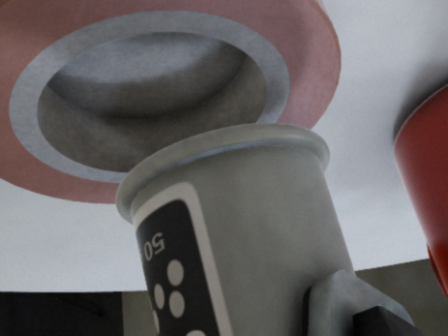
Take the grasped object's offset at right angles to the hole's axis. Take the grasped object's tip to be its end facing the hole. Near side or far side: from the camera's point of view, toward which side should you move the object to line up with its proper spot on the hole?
Near side

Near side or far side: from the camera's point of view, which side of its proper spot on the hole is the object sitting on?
Far side

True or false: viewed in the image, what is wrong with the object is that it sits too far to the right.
True

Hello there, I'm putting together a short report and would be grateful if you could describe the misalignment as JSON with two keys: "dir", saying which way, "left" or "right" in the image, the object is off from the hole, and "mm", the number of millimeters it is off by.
{"dir": "right", "mm": 11}

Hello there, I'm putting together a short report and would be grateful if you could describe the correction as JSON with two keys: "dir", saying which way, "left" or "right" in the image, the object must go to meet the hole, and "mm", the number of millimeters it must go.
{"dir": "left", "mm": 11}

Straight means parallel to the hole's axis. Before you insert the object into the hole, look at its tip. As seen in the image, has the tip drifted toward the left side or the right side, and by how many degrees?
The left side, 2.1 degrees

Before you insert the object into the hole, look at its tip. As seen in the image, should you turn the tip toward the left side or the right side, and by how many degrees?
The right side, 2.1 degrees

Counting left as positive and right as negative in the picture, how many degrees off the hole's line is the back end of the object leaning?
-2.1°

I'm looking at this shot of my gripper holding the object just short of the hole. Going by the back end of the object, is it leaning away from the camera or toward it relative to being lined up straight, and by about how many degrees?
Away from the camera, 6.1°

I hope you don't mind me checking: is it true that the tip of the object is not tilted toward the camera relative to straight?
No

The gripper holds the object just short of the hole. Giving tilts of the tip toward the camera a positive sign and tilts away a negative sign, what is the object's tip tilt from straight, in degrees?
+6.1°
